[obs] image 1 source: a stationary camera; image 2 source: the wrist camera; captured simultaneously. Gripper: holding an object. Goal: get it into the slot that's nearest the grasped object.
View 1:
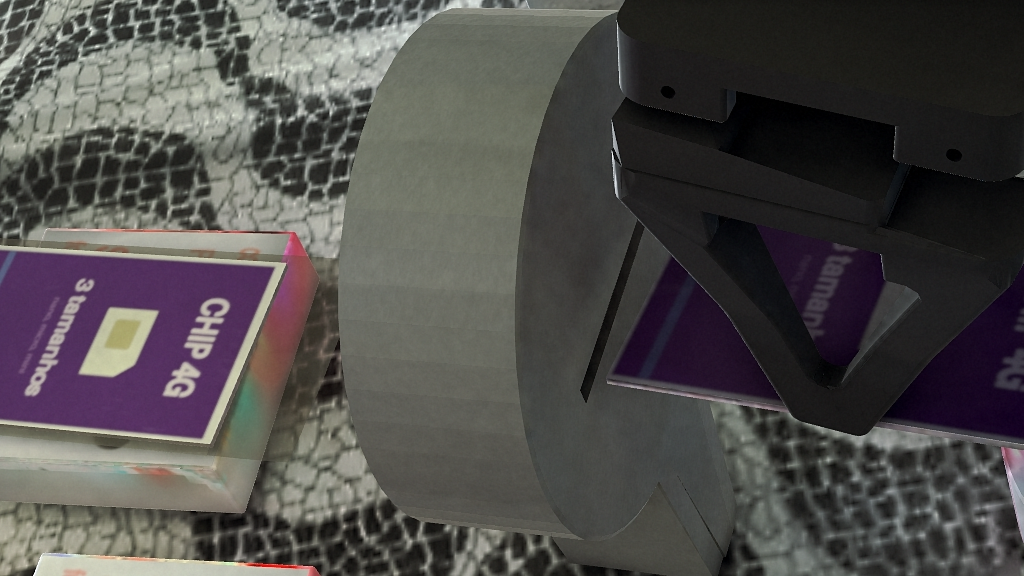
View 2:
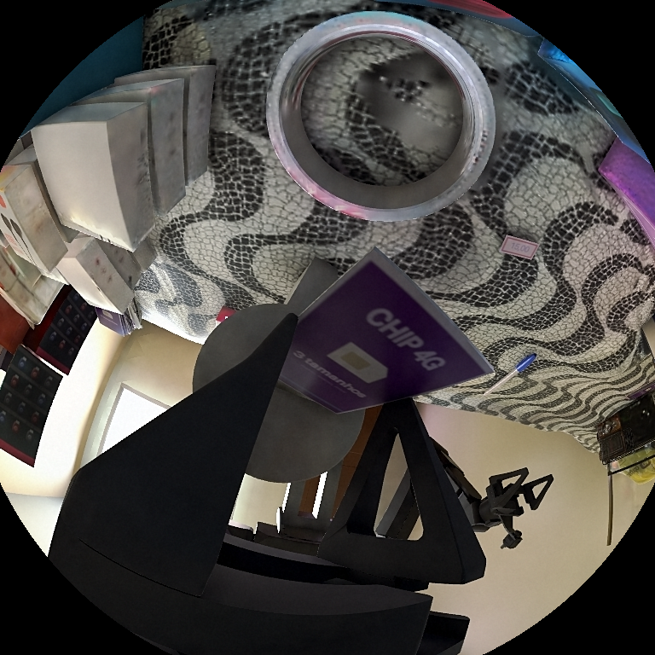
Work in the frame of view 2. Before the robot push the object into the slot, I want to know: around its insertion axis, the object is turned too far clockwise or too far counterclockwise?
Too far clockwise

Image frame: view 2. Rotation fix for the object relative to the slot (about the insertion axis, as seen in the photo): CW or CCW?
CCW

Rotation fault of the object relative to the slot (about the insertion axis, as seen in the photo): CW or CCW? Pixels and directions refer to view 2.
CW

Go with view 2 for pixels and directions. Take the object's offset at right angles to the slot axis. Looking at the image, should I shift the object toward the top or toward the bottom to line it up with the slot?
Shift it toward the top of the image.

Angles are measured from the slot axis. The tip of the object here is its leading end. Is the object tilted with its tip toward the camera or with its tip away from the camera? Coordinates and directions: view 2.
It's tilted 4° with its tip toward the camera.
